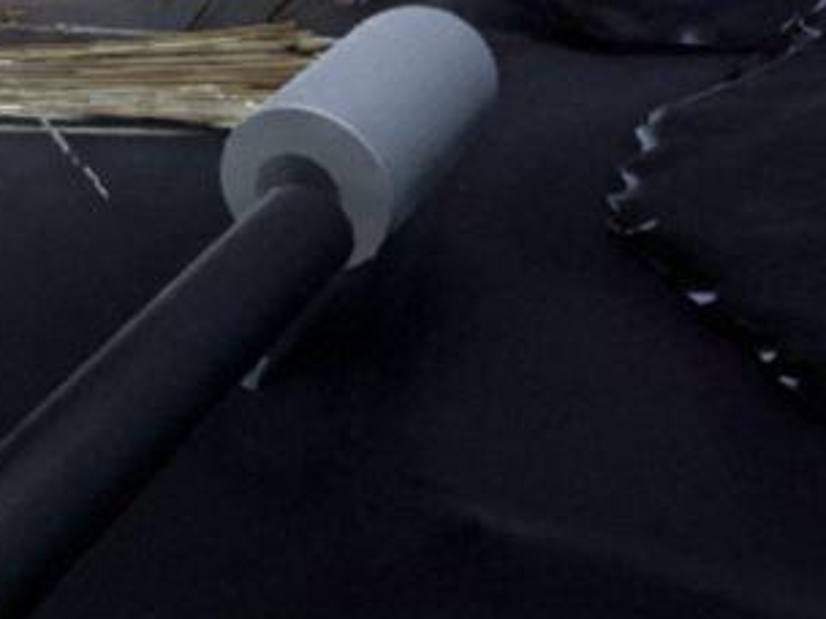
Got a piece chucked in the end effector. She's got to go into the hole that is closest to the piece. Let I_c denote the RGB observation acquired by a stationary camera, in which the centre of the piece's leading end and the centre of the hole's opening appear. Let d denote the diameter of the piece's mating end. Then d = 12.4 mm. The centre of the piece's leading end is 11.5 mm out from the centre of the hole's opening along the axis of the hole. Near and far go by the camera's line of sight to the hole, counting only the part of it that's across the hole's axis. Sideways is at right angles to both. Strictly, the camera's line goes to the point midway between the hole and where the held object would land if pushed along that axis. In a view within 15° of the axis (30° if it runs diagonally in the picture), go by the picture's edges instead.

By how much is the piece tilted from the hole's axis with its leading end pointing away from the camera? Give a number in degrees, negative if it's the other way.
0
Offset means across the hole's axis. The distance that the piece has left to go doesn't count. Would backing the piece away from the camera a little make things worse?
No
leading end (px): (303, 231)
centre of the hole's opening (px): (296, 197)
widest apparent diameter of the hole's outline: 95 px
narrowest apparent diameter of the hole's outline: 73 px
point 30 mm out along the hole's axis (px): (156, 330)
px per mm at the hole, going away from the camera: 5.7
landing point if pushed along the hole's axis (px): (353, 180)
